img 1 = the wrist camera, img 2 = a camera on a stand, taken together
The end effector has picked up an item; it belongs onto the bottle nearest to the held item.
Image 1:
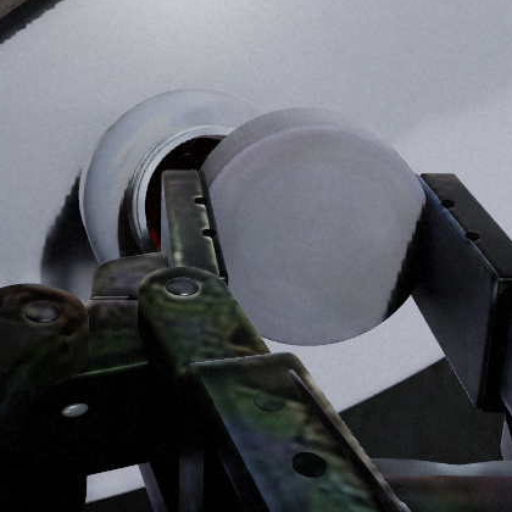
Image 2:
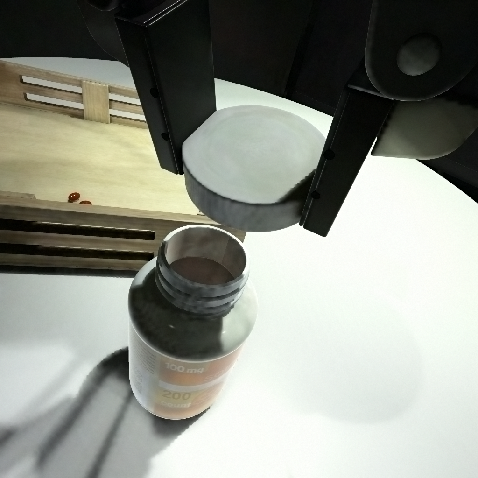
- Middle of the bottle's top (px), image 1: (216, 207)
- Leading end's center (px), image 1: (300, 214)
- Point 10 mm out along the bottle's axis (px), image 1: (224, 209)
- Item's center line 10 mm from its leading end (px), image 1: (312, 237)
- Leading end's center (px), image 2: (253, 177)
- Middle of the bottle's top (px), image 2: (206, 252)
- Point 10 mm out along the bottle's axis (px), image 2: (211, 232)
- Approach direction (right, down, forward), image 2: [-0.24, 0.75, 0.62]
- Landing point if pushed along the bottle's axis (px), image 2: (227, 263)
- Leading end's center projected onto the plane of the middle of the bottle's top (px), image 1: (257, 206)

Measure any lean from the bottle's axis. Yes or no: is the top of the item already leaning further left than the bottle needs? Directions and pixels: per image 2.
yes

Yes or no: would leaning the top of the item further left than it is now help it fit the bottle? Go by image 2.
no

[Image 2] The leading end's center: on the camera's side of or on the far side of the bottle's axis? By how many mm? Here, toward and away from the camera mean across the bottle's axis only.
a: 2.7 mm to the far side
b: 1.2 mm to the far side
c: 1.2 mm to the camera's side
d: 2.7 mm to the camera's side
d

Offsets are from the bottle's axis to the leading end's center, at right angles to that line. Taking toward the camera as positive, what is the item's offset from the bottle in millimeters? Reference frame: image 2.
2.7 mm

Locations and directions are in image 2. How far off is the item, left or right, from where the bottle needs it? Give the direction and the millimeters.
8.4 mm right

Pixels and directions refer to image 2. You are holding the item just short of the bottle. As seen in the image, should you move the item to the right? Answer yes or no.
No

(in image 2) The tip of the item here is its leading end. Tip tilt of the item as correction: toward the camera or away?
As correction, the tip should be tilted 18° toward the camera.

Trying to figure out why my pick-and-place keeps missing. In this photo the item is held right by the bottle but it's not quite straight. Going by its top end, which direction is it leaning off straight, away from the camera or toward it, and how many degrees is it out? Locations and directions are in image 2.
Toward the camera, 18°

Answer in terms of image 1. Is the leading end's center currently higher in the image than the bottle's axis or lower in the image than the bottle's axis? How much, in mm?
Higher, 0.2 mm
